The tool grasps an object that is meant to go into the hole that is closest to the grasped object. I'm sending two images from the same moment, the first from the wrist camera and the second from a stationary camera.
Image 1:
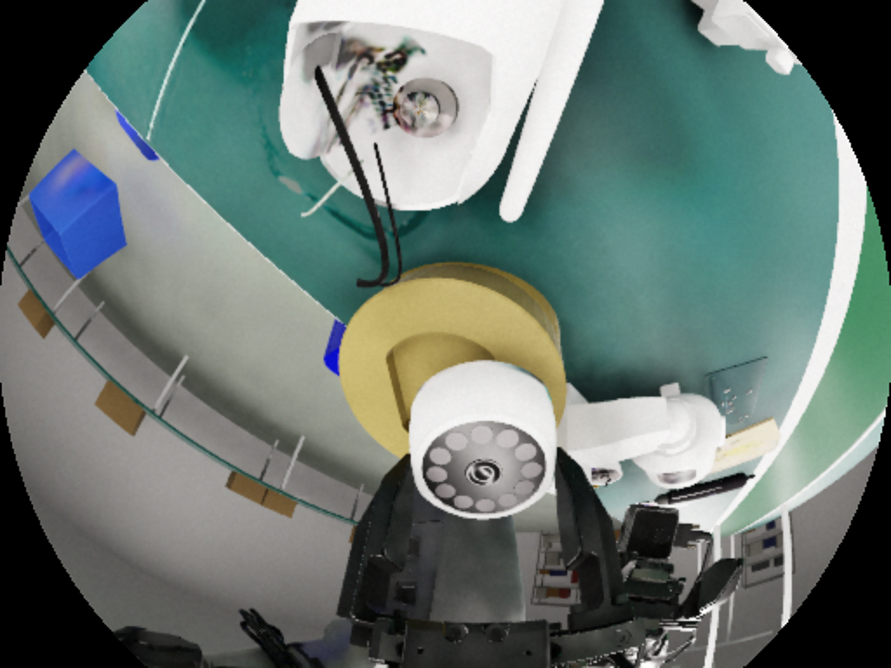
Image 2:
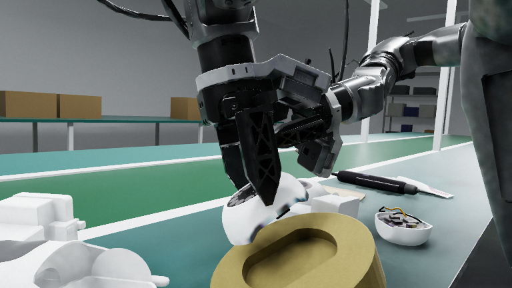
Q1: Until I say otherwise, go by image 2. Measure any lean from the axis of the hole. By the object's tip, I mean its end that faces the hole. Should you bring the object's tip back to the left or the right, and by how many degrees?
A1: The left, 10.5°

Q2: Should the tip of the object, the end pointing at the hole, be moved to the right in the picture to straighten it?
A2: No

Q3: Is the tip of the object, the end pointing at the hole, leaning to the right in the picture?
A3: Yes

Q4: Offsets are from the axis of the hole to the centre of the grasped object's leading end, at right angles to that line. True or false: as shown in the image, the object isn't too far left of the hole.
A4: False

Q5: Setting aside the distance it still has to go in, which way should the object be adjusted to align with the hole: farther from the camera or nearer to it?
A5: Nearer

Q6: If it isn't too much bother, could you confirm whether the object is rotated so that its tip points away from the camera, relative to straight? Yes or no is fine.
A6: No

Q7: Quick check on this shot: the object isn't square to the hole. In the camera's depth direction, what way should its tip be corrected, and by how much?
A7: Away from the camera, 6.3°

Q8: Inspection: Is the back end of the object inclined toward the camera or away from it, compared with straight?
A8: The back end is inclined 6.3° away from the camera.
